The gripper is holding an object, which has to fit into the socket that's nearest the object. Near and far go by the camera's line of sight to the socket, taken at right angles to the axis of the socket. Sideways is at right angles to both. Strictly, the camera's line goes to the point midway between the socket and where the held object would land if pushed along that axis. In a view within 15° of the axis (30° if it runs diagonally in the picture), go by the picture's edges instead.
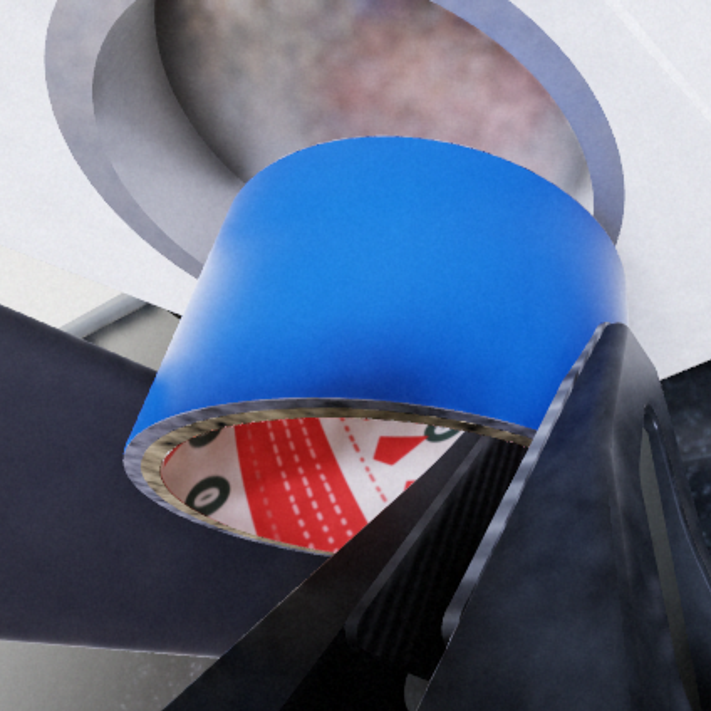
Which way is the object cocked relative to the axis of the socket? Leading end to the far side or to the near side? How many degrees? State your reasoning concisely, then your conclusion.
Leading end at (436, 296)
30 mm back along its center line: (416, 419)
If it were straight, that would be at (416, 420)
The difference has a component of 1.1 px to the near side
At about 2.19 px/mm, that's 1.1 / 2.19 = 0.5 mm
Its back end leans asin(0.5 / 30) = 1° that way, so its leading end points to the far side
So: far side, 1°

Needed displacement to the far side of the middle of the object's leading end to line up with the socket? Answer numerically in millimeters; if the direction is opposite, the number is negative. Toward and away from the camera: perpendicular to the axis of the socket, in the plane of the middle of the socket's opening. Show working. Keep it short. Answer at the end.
Leading end at (436, 296), socket at (367, 209)
Gap along the axis ≈ 2.2 mm
Pushed straight in, it lands at (437, 289)
Its miss has a component of 60.6 px to the far side
Scale that way ≈ 3.14 px/mm
Offset = 60.6 / 3.14 = 19.3 mm
So: -19.3
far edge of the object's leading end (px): (410, 384)
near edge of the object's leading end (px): (479, 147)
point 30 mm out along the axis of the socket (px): (332, 344)
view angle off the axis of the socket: 48°
